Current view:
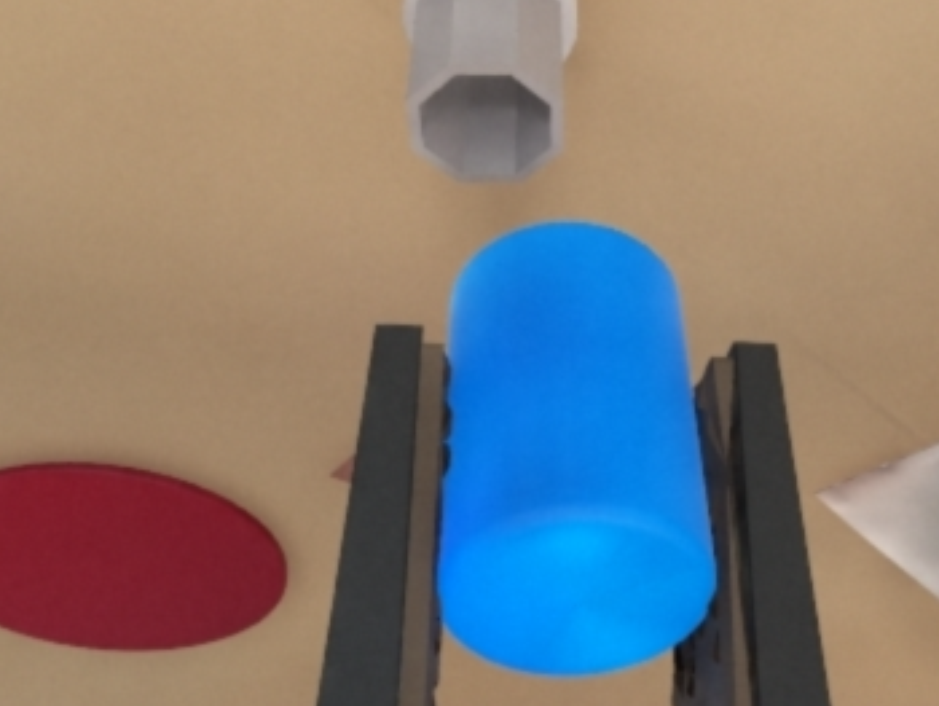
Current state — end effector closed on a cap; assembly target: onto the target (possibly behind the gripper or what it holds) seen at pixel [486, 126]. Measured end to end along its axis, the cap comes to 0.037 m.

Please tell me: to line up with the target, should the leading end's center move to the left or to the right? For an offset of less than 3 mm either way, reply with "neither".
Left
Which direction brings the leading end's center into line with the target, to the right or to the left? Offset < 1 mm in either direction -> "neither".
Left
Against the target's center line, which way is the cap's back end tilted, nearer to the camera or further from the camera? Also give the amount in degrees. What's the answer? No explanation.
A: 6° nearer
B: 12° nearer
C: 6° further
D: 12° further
A
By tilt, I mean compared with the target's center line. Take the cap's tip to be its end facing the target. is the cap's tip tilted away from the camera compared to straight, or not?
yes
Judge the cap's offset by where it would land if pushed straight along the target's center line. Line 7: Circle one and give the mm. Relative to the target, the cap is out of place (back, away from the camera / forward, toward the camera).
Back, away from the camera, 3 mm
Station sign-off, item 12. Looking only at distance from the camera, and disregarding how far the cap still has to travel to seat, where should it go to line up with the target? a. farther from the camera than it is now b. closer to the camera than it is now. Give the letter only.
b
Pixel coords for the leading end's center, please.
(566, 309)
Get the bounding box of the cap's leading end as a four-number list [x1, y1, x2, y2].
[450, 220, 678, 388]
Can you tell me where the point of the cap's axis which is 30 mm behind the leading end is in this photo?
(575, 537)
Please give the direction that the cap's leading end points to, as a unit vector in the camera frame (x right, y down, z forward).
[-0.10, -0.68, 0.72]
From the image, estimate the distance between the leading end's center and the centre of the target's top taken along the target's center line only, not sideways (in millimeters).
26 mm
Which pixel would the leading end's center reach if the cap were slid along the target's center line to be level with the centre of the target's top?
(563, 147)
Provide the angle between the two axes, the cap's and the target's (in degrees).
6°
